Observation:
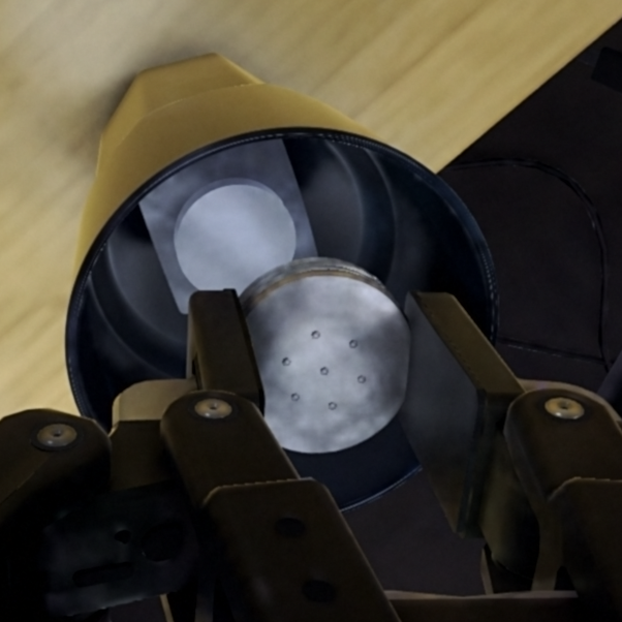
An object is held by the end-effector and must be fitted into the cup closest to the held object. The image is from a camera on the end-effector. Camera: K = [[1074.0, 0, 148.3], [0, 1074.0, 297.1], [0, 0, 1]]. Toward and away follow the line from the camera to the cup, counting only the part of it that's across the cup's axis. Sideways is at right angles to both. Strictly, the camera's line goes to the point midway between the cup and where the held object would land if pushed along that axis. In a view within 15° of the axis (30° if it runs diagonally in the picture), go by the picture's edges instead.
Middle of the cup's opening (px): (285,343)
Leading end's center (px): (312,347)
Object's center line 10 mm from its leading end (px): (324,369)
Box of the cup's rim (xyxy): [75, 138, 488, 518]
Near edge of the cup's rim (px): (199,161)
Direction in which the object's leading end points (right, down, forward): [-0.04, -0.30, 0.95]
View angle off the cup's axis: 28 degrees
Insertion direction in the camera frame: [-0.08, -0.39, 0.92]
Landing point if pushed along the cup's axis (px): (297,317)
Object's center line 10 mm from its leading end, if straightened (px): (326,375)
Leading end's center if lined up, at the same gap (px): (298,374)
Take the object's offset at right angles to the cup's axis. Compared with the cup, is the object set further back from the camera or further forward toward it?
Further forward
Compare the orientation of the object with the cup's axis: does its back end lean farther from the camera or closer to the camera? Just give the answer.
Closer
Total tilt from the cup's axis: 6 degrees
